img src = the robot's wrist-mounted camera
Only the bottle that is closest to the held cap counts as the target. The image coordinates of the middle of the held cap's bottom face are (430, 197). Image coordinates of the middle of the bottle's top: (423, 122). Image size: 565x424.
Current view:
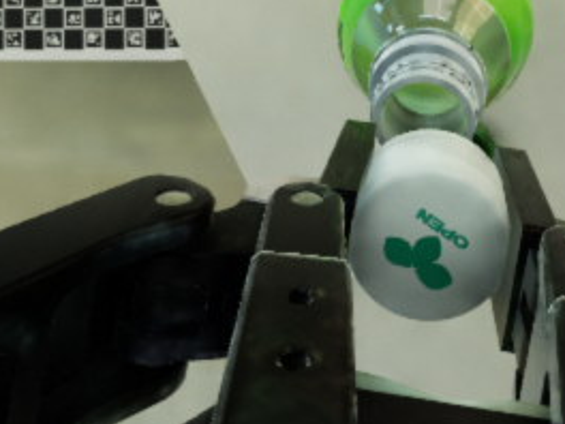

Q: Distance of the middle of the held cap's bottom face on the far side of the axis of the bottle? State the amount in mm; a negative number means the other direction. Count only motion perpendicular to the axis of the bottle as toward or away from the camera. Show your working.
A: Leading end at (430, 197), bottle at (423, 122)
Gap along the axis ≈ 26.7 mm
Pushed straight on, it lands at (436, 125)
Its miss has a component of 2.2 px away from the camera
Scale that way ≈ 3.65 px/mm
Offset = 2.2 / 3.65 = 0.6 mm
Answer: 0.6
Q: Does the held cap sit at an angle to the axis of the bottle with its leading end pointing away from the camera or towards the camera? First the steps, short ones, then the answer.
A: If it were straight, the held cap would be seen about 37° from end-on
It's seen about 29° from end-on
Its back end leans 37 - 29 = 8° towards the camera, so its leading end points away from the camera
Answer: away
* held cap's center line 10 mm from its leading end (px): (429, 225)
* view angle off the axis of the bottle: 31°
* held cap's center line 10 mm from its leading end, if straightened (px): (427, 232)
